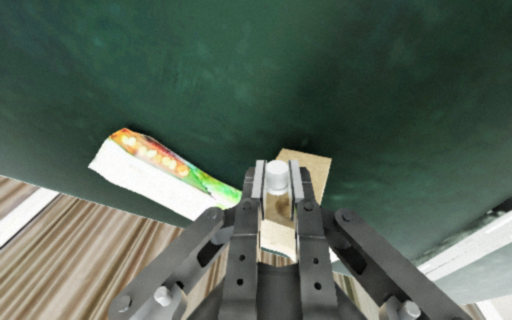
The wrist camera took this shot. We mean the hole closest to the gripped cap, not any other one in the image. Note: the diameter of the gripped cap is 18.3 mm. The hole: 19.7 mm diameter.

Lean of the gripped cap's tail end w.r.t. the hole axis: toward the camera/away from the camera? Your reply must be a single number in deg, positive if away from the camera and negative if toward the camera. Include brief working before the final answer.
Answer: If it were straight, the gripped cap would be seen about 44° from end-on
It's seen about 45° from end-on
Its tail end leans 45 - 44 = 1° away from the camera, so its leading end points toward the camera
Answer: 1

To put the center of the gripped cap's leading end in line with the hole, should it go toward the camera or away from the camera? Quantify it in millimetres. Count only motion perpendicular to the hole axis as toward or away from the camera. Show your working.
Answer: Leading end at (276, 186), hole at (286, 206)
Gap along the axis ≈ 26.6 mm
Pushed straight in, it lands at (276, 208)
Its miss has a component of 2.8 px toward the camera
Scale that way ≈ 0.98 px/mm
Offset = 2.8 / 0.98 = 2.9 mm
Answer: Away, 2.9 mm

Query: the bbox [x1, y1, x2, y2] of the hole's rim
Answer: [274, 197, 299, 216]

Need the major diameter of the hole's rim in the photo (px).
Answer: 25 px

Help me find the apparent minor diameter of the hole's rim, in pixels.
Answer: 19 px

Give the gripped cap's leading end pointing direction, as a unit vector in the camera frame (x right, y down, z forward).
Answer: [0.05, 0.79, 0.62]
